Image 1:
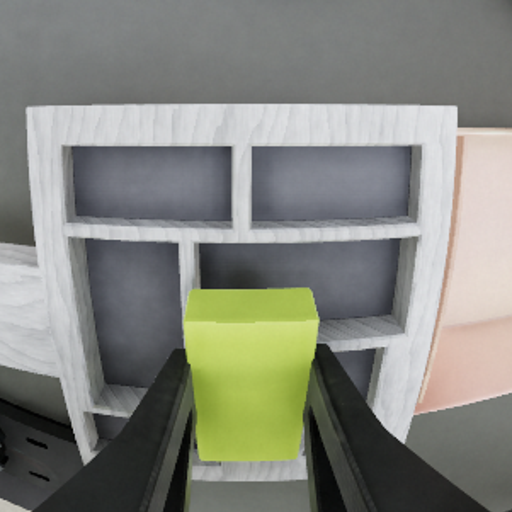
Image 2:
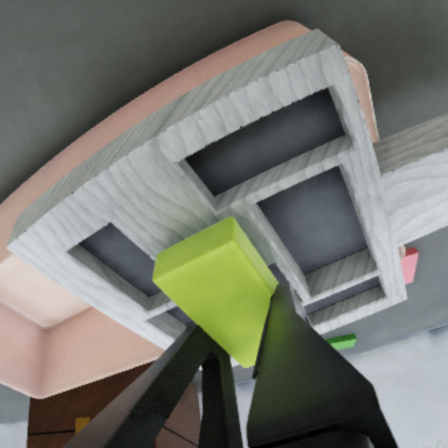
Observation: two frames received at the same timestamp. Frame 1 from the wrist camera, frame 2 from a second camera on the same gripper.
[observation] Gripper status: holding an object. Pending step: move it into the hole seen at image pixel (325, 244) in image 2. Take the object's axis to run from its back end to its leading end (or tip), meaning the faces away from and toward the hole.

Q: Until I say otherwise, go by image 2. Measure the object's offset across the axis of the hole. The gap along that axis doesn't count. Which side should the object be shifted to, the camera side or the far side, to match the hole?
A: The camera side, 3.1 mm.

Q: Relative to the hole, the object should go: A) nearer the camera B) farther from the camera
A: A

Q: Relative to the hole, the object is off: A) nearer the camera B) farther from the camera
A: B

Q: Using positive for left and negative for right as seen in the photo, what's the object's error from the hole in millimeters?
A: +34.5 mm

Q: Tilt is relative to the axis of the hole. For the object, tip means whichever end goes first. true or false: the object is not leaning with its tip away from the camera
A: false

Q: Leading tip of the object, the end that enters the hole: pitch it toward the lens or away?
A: Toward the lens

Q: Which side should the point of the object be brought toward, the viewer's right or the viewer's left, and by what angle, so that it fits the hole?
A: The viewer's left, 2°
